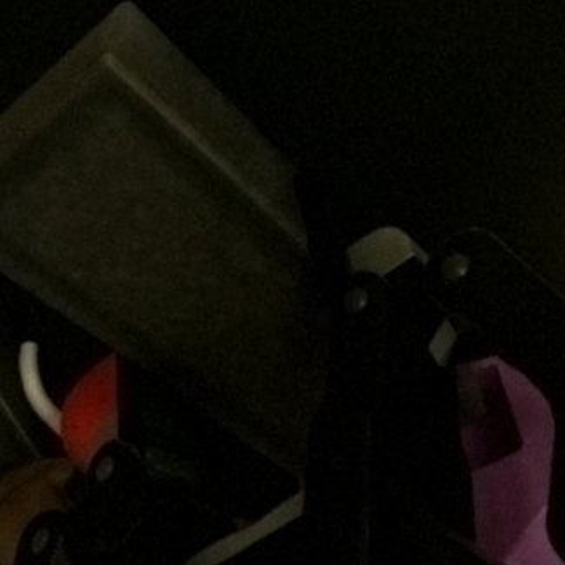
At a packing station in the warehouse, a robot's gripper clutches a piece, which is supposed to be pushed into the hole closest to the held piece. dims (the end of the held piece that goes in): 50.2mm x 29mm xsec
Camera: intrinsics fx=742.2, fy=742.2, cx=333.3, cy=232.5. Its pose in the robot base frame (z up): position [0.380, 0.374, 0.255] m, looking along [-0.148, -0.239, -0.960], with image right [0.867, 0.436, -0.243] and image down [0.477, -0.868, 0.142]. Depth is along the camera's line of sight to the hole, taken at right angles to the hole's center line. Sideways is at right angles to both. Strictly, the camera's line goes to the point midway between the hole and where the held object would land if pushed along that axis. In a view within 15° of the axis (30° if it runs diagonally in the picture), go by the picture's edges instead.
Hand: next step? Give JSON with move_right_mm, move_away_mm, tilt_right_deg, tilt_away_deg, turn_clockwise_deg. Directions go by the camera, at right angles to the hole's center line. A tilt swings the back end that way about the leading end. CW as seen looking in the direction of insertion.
{"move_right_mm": 0.3, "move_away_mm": -3.0, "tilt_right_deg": 5, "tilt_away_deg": 2, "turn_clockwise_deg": 2}
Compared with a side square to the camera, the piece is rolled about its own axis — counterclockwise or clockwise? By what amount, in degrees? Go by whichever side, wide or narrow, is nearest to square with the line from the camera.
Clockwise, 28°
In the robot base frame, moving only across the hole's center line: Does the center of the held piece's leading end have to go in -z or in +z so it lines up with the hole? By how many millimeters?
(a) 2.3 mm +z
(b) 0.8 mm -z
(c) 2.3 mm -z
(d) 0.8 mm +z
a
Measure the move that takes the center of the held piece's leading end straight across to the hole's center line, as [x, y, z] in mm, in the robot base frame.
[1.9, 0.7, 2.3]
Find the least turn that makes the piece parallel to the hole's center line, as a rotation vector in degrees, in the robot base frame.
[-4, -3, -3]
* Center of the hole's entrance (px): (424, 444)
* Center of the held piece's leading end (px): (400, 419)
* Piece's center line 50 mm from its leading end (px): (281, 318)
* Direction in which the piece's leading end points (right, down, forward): [0.62, 0.61, 0.49]
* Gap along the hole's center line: 9.4 mm
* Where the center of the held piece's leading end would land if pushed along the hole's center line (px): (418, 439)
